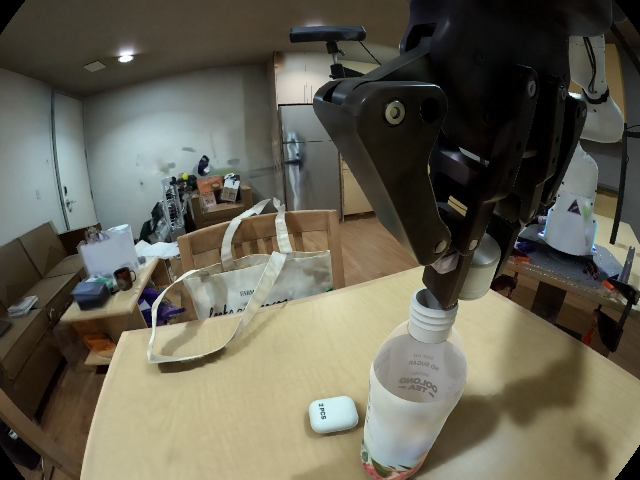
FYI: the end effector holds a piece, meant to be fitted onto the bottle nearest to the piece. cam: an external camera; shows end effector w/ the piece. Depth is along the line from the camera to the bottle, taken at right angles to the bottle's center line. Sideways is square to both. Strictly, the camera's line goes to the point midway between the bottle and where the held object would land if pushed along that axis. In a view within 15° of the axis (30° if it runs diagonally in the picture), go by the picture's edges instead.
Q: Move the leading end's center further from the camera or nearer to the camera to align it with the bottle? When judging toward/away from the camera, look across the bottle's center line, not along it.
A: Nearer
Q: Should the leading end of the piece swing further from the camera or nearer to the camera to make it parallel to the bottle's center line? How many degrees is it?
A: 17 degrees nearer
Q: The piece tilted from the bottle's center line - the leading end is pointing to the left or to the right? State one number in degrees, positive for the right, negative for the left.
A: -4
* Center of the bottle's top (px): [435, 298]
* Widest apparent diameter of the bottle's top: 46 px
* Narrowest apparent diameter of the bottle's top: 25 px
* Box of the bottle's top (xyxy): [412, 286, 458, 311]
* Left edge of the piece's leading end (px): [435, 272]
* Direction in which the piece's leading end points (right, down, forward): [0.14, 0.79, 0.60]
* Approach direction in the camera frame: [0.06, 0.94, 0.34]
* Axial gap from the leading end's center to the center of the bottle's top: 9.0 mm
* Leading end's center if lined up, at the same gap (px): [437, 283]
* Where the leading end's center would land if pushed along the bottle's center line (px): [460, 292]
